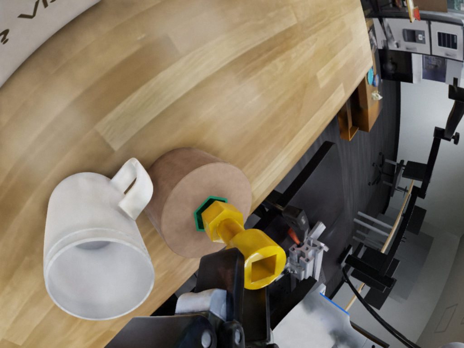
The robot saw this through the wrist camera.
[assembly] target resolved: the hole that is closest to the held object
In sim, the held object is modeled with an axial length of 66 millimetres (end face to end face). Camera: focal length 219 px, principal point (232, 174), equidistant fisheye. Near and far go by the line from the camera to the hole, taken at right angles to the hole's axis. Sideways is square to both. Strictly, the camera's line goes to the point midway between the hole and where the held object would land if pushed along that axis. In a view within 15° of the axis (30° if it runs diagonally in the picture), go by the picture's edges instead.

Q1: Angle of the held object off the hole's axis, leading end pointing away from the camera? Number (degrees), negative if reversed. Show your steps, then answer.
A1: If it were straight, the held object would be seen about 46° from end-on
It's seen about 33° from end-on
Its rear end leans 46 - 33 = 13° toward the camera, so its leading end points away from the camera
Final answer: +13
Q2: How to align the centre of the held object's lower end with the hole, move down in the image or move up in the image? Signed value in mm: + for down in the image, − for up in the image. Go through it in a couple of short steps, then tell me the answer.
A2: Leading end at (218, 217), hole at (212, 214)
Gap along the axis ≈ 6.7 mm
Pushed straight in, it lands at (213, 213)
Its miss has a component of 2.0 px up in the image
Scale that way ≈ 1.28 px/mm
Offset = 2.0 / 1.28 = 1.6 mm
Final answer: +1.6
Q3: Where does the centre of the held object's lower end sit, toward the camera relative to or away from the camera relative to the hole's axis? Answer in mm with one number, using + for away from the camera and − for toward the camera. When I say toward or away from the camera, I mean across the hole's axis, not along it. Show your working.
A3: Leading end at (218, 217), hole at (212, 214)
Gap along the axis ≈ 6.7 mm
Pushed straight in, it lands at (213, 213)
Its miss has a component of 0.2 px away from the camera
Scale that way ≈ 0.92 px/mm
Offset = 0.2 / 0.92 = 0.2 mm
Final answer: +0.2
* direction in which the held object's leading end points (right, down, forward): [-0.40, -0.25, 0.88]
